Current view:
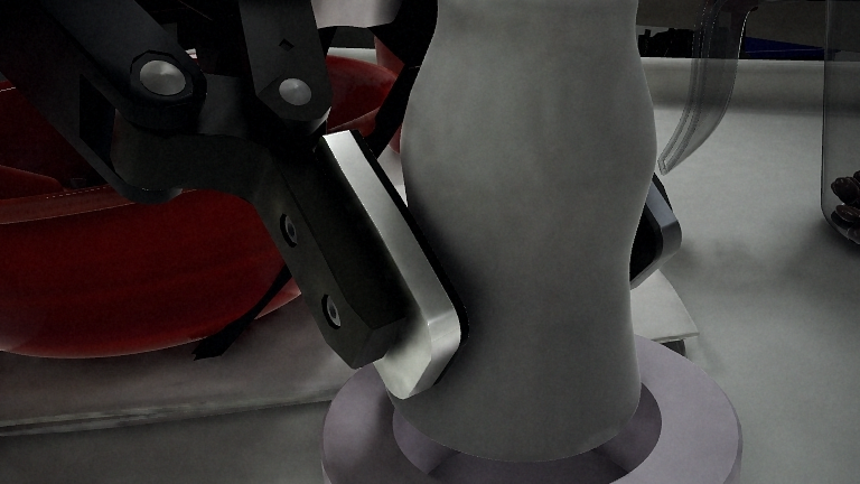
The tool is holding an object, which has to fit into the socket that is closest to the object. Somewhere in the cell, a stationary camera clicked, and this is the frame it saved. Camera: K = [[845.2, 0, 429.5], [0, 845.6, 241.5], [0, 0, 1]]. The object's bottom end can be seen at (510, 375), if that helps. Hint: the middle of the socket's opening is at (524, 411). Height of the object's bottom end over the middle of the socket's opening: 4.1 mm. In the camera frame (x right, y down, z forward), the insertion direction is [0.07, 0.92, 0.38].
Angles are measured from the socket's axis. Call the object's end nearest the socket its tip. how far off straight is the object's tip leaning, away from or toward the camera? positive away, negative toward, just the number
+5°

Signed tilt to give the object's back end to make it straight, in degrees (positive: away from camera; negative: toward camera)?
+5°

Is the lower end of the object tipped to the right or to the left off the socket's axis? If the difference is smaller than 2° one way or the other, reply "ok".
Left

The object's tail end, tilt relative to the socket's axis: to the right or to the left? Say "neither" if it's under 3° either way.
Right

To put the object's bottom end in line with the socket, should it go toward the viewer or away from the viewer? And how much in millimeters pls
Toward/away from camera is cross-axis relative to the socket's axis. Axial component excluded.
Toward, 5.5 mm

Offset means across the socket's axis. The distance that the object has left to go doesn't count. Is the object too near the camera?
No
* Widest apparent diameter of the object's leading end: 256 px
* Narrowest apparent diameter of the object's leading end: 155 px
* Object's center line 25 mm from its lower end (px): (519, 251)
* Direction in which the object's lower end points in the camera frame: [-0.01, 0.88, 0.47]
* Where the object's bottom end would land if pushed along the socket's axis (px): (511, 394)
